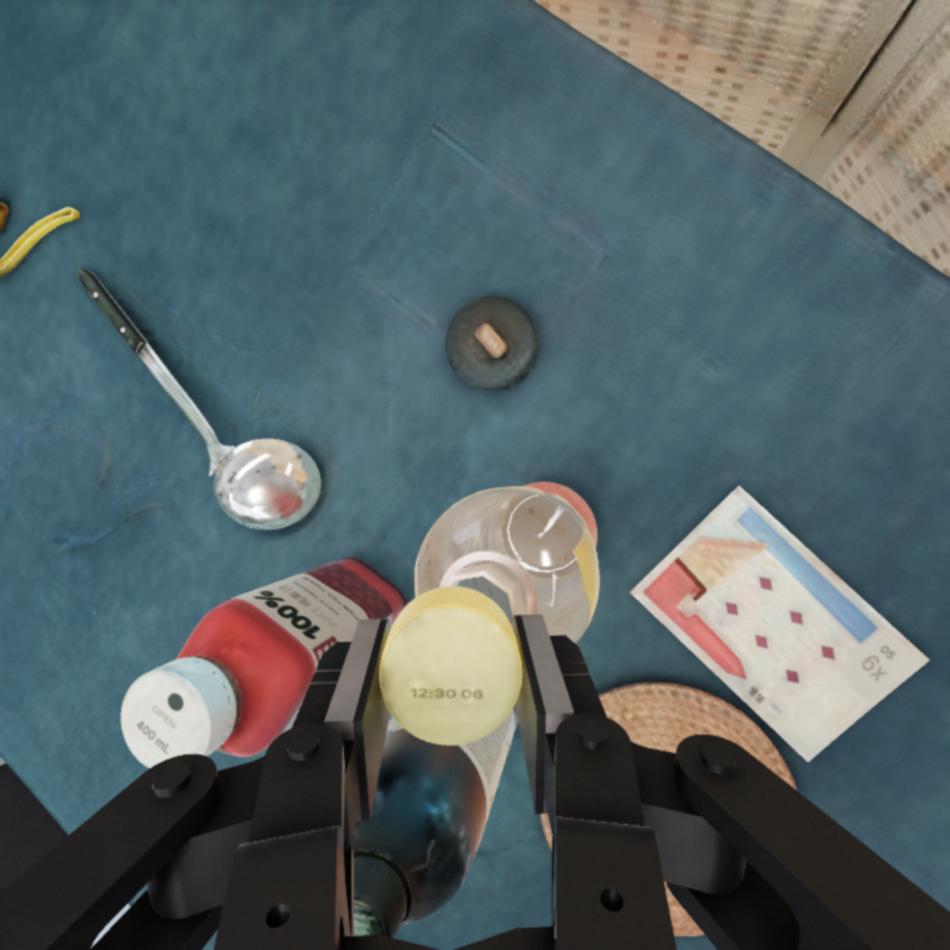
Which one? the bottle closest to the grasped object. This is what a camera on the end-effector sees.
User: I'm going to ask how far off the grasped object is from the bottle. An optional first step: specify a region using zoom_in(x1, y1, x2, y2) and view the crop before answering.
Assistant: zoom_in(310, 540, 540, 770)
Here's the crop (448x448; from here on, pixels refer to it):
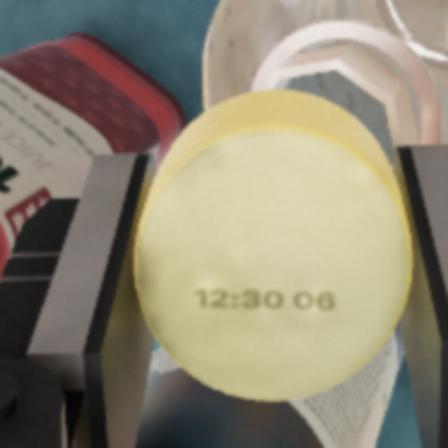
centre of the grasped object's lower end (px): (275, 211)
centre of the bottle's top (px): (321, 145)
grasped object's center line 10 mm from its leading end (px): (274, 242)
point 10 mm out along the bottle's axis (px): (305, 164)
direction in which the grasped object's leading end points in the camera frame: [-0.03, -0.03, 1.00]
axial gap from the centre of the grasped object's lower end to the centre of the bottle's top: 24.2 mm
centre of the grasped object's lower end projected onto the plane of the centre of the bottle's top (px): (318, 158)
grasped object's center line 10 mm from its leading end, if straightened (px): (253, 239)
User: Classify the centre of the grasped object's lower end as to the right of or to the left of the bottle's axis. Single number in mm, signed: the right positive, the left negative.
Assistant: -0.5
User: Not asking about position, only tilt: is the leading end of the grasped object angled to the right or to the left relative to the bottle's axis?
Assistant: left
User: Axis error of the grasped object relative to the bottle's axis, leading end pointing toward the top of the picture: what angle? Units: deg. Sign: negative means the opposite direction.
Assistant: 1.2
